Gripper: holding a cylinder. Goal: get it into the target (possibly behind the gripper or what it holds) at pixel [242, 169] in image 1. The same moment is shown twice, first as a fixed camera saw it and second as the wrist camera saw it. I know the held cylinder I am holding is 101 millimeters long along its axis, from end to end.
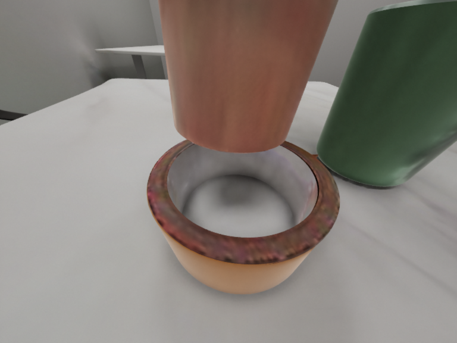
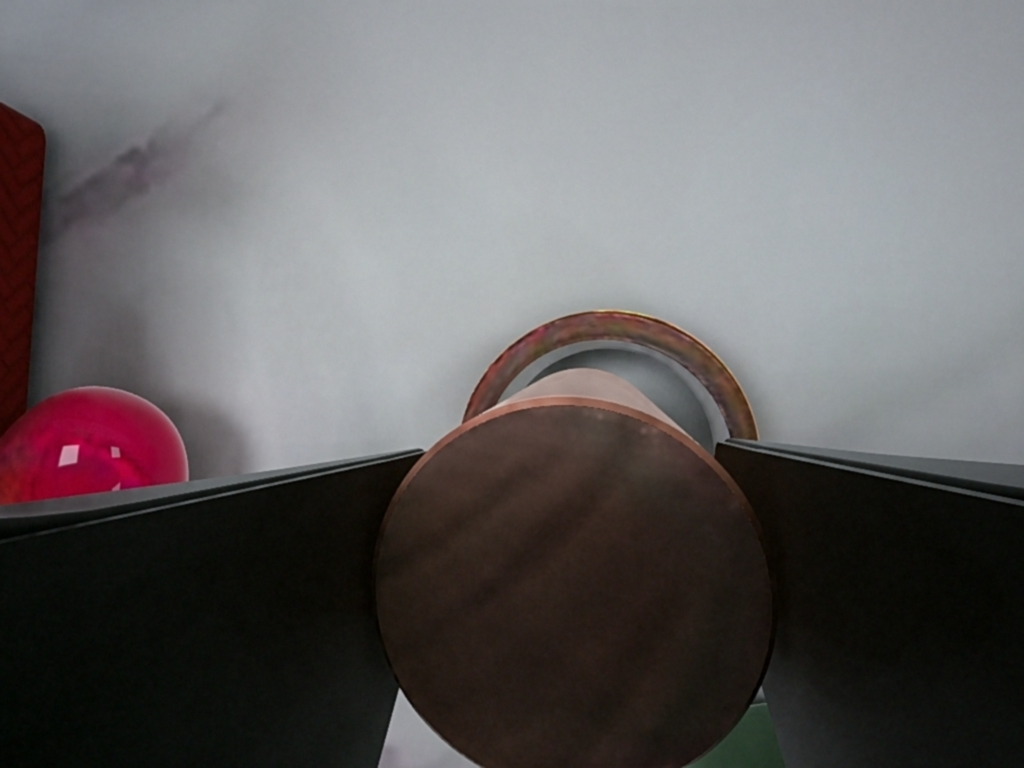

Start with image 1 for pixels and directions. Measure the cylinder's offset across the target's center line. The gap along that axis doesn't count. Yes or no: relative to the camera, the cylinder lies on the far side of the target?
No
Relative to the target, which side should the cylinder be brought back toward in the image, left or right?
Right
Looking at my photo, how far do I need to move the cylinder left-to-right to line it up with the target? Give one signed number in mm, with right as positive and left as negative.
+6.6 mm
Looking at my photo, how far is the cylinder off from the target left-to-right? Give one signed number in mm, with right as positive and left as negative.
-6.6 mm
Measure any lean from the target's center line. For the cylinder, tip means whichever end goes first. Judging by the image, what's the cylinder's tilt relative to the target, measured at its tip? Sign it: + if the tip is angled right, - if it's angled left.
-4°
